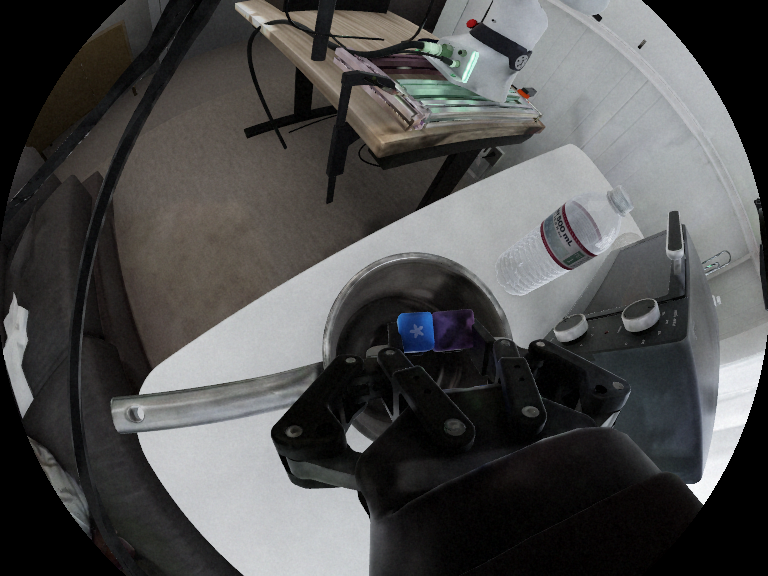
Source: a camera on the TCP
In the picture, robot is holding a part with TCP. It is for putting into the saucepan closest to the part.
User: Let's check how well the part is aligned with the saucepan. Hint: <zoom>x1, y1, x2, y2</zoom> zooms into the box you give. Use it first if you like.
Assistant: <zoom>290, 140, 670, 520</zoom>
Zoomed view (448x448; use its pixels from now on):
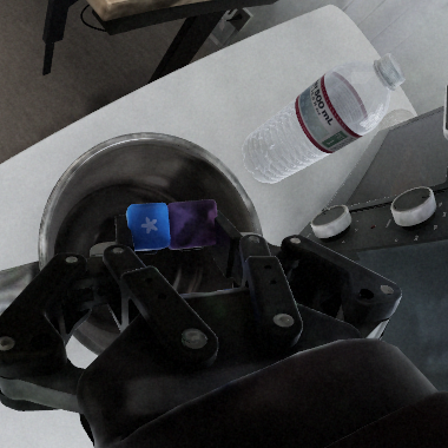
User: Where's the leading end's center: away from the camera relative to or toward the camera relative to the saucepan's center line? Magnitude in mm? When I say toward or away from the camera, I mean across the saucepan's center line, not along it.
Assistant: 3.0 mm toward
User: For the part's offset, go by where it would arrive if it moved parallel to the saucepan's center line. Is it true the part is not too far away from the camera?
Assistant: Yes
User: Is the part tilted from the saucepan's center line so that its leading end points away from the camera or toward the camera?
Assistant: away
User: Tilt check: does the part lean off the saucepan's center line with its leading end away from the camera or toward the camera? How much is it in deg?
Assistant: 14° away
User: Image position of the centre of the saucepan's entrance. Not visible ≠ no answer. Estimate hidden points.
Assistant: (168, 246)
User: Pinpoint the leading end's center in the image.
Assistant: (164, 230)
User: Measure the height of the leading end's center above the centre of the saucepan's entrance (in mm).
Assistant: 8.4
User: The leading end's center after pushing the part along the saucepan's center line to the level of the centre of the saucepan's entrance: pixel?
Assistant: (159, 233)
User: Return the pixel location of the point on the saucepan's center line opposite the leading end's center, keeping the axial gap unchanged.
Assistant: (174, 245)
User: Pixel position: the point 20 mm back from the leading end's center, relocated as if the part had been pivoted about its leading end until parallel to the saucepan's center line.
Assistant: (179, 224)
